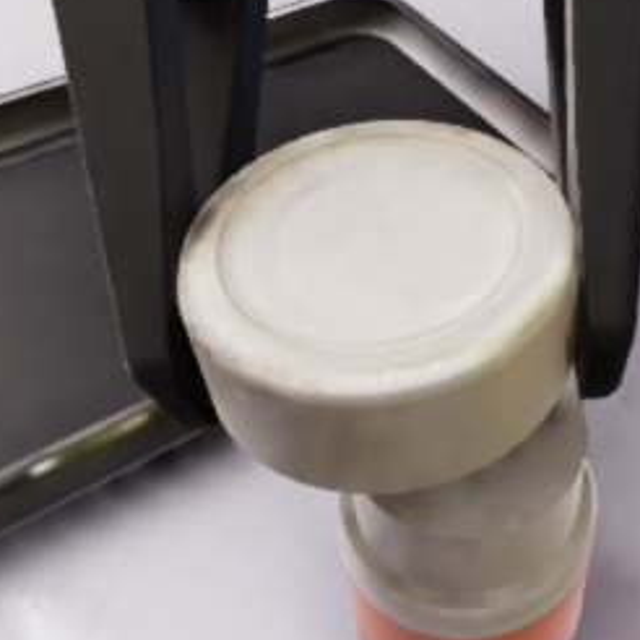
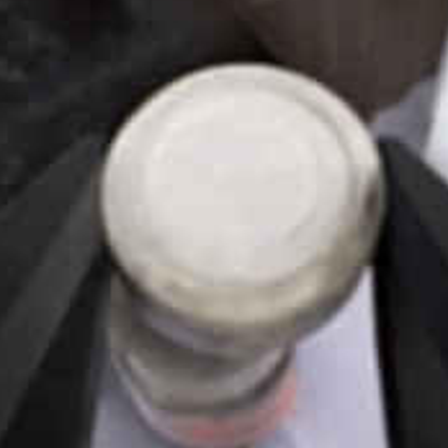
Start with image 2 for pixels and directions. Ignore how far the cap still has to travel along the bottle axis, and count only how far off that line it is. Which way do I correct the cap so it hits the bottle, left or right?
left

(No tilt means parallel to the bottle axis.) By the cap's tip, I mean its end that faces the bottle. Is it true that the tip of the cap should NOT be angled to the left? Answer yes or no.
yes

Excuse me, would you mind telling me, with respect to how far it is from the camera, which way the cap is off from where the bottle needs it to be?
Too far from the camera

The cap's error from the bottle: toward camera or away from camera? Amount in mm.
Away from camera, 1.3 mm.
